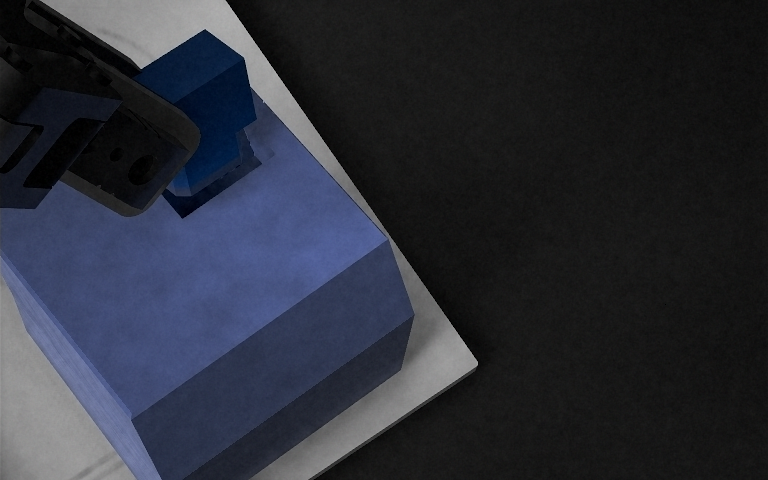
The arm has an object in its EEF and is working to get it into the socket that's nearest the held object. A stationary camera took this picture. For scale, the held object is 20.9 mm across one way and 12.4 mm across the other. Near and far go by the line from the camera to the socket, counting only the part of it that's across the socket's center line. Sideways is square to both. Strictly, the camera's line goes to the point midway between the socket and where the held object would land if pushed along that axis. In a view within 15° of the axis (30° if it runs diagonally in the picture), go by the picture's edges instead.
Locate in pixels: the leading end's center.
[203, 169]

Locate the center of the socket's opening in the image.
[210, 164]

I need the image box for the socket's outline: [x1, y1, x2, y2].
[144, 111, 276, 219]

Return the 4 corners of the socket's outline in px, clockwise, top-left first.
[144, 175], [237, 111], [276, 154], [182, 219]

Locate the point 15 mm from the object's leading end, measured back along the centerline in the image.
[191, 113]

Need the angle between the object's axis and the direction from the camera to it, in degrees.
47.6

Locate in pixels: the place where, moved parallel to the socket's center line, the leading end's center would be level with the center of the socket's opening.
[209, 183]

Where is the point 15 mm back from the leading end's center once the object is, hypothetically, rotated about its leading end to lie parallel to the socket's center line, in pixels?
[185, 125]

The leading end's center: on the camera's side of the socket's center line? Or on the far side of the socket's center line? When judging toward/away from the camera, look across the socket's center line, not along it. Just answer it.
camera's side

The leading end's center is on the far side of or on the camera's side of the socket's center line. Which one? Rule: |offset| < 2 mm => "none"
camera's side

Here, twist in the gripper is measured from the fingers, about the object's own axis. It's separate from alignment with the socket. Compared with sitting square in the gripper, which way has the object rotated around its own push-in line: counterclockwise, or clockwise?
It has rotated counterclockwise, by 6.6 degrees.

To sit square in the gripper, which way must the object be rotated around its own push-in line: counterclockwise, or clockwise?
It must be rotated clockwise, by 6.6 degrees.

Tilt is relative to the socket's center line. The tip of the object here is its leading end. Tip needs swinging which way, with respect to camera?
Away from the camera.

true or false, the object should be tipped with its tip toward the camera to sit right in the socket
false

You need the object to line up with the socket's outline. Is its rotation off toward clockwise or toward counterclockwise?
It's off toward counterclockwise.

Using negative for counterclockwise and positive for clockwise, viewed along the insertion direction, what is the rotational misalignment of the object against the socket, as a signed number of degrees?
-6.7°

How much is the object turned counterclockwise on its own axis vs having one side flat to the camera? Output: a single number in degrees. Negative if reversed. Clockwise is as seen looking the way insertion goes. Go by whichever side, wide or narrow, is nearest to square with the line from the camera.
29.0

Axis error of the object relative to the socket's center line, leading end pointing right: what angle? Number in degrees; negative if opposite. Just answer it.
-7.5

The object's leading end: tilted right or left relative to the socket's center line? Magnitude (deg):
7.5° left

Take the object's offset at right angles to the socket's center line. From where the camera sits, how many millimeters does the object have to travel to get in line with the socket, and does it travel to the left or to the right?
1.5 mm, to the right

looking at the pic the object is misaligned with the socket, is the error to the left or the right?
to the left
